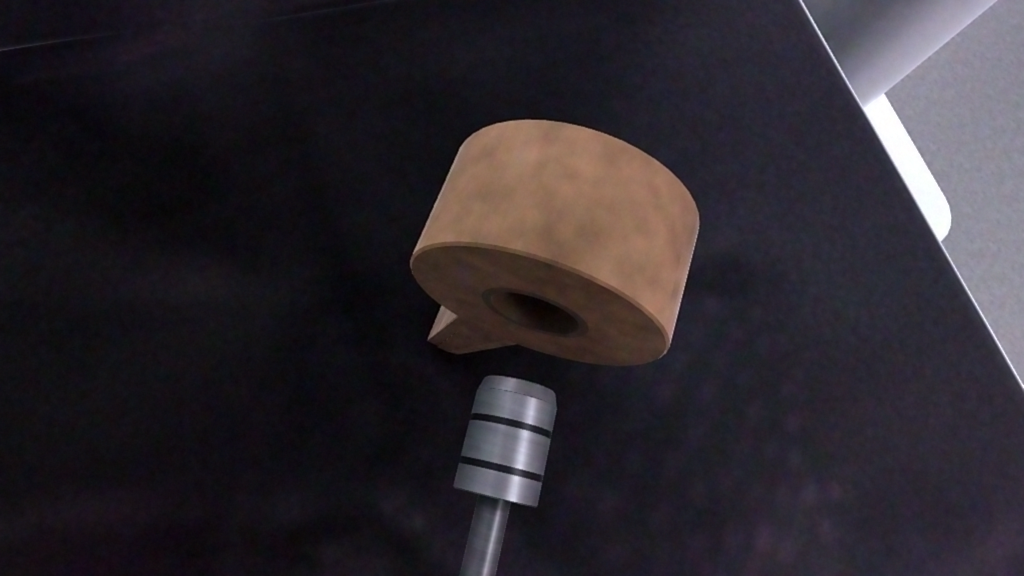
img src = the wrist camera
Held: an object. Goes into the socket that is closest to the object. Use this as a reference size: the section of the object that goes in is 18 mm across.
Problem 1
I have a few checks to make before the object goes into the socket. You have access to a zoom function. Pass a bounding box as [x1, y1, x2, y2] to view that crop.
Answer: [340, 176, 740, 576]
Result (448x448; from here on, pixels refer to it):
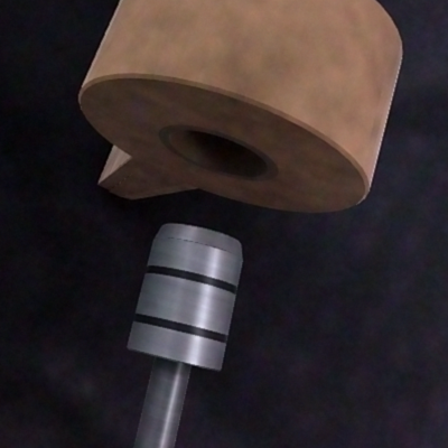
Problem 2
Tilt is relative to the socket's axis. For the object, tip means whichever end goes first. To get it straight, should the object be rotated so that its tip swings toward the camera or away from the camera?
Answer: Away from the camera
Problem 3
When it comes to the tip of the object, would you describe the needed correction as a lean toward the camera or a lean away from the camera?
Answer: Away
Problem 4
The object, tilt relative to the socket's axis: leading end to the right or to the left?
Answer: left
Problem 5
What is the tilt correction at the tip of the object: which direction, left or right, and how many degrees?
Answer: Right, 6°
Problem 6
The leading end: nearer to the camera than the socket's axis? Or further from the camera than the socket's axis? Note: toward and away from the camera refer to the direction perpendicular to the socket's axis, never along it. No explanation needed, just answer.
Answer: further
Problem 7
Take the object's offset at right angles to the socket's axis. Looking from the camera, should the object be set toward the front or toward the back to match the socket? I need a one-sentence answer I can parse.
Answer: It should be set toward the front.
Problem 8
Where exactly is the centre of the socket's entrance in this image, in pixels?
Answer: (217, 154)
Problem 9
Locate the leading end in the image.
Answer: (201, 234)
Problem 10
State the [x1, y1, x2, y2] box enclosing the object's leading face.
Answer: [160, 222, 243, 246]
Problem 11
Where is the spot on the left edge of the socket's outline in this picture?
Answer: (168, 137)
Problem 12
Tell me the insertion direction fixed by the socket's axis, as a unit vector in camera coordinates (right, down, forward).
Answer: [0.32, -0.88, 0.34]
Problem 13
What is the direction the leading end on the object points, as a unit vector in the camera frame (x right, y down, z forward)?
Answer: [0.22, -0.92, 0.32]
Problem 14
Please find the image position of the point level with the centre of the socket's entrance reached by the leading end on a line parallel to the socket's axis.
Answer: (224, 165)
